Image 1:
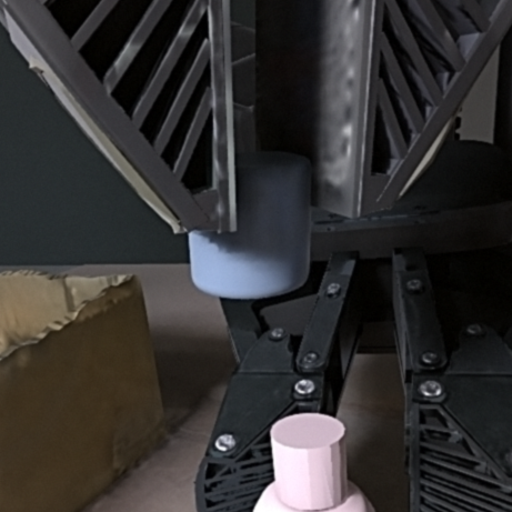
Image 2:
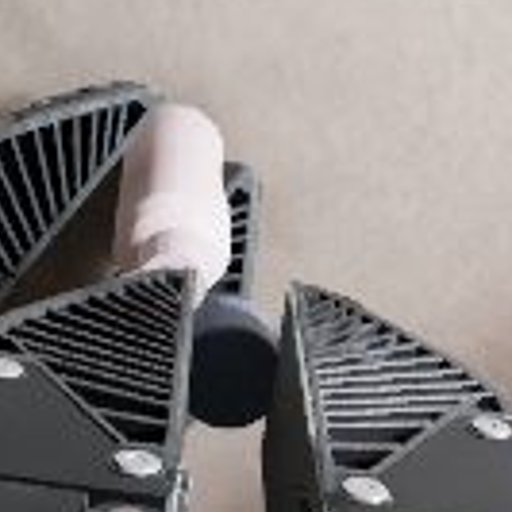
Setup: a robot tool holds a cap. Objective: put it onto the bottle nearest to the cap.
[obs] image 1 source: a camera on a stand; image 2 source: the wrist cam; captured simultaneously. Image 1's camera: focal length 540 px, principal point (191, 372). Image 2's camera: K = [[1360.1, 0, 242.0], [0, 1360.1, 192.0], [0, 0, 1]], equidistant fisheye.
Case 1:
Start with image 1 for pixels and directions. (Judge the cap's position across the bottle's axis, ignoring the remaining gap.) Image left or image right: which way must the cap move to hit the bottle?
Image right
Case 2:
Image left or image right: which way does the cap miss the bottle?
Image left
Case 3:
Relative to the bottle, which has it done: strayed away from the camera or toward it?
toward
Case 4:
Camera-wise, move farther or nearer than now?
Farther
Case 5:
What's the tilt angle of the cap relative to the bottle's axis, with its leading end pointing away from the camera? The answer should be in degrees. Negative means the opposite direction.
+6
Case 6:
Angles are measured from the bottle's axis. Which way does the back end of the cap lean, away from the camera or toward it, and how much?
Toward the camera, 6 degrees.
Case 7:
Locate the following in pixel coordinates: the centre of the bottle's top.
(307, 429)
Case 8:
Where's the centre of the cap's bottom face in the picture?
(249, 280)
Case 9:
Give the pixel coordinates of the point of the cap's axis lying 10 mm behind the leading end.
(248, 202)
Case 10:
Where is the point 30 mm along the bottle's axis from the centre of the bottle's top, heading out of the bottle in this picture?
(295, 238)
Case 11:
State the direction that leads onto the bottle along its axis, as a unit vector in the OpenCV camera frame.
[0.14, 0.92, 0.37]
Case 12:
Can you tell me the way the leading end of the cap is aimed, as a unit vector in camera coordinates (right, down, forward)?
[0.07, 0.87, 0.48]
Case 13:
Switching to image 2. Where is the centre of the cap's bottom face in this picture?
(227, 345)
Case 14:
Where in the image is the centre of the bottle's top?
(171, 285)
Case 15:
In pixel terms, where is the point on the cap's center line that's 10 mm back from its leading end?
(228, 368)
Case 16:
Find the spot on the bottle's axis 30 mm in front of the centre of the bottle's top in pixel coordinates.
(169, 369)
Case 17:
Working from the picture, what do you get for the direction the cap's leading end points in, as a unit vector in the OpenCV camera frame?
[-0.02, -0.22, 0.98]
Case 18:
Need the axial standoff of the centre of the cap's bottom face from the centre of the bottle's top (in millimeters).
26.2
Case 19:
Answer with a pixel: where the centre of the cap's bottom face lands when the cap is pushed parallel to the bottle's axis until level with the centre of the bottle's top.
(223, 274)
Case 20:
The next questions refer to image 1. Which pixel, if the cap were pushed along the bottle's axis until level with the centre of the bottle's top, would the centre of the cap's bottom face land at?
(266, 451)
